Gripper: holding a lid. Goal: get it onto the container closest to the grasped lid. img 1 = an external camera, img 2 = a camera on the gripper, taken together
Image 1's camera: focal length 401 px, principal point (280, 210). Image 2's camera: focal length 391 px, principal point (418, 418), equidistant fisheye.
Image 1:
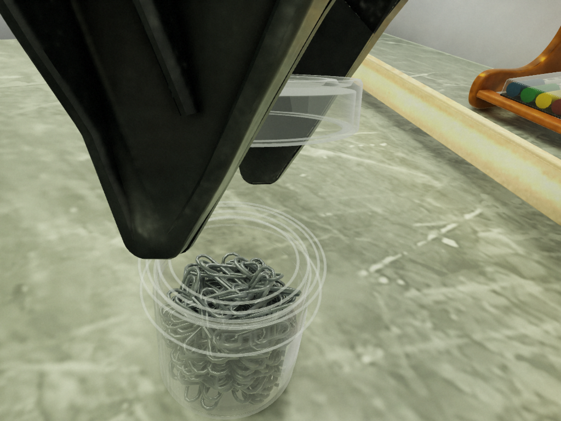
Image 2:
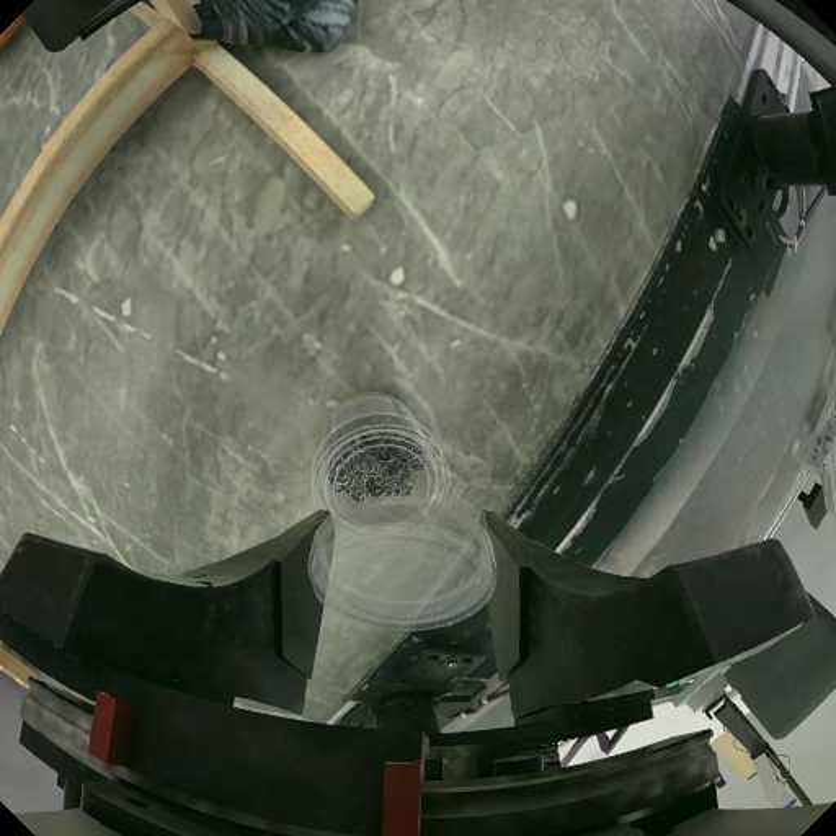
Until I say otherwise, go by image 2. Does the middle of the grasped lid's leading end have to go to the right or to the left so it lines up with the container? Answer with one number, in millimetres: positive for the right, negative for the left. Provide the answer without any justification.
-0.6

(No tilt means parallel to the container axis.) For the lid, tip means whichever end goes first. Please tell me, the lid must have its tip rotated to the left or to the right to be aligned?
To the left.

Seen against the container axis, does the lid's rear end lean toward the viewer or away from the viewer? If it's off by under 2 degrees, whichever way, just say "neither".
Away

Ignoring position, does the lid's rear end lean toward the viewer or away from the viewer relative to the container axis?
Away
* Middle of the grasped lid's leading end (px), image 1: (242, 125)
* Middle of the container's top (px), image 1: (235, 252)
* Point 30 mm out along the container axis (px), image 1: (240, 171)
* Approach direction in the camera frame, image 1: [-0.11, 0.81, 0.57]
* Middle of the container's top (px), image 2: (382, 489)
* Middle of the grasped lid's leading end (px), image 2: (402, 558)
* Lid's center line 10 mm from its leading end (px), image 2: (401, 583)
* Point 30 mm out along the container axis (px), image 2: (393, 533)
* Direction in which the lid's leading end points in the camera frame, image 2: [0.01, -0.52, 0.85]
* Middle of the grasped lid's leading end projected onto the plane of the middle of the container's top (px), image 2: (383, 489)
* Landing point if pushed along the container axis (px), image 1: (234, 253)
